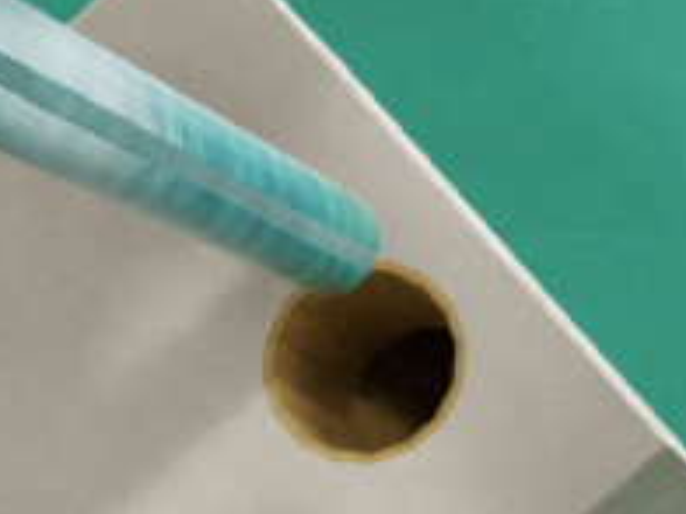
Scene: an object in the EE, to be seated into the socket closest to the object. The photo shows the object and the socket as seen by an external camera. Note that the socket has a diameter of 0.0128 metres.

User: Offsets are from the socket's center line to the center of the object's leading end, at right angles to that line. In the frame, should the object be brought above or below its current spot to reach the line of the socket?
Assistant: Below
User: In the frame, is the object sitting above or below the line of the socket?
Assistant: Above
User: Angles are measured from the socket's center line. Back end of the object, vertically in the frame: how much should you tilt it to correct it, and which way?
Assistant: 4°, up
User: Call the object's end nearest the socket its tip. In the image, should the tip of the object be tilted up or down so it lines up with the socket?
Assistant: down
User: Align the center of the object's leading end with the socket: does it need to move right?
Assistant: yes
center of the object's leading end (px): (327, 242)
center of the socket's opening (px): (363, 361)
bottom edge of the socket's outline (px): (364, 455)
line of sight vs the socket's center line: 19°
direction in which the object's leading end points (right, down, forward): [0.35, 0.15, 0.93]
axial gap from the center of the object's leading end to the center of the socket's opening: 3.8 mm
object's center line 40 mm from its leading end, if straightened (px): (133, 81)
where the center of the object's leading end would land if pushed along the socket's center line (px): (342, 254)
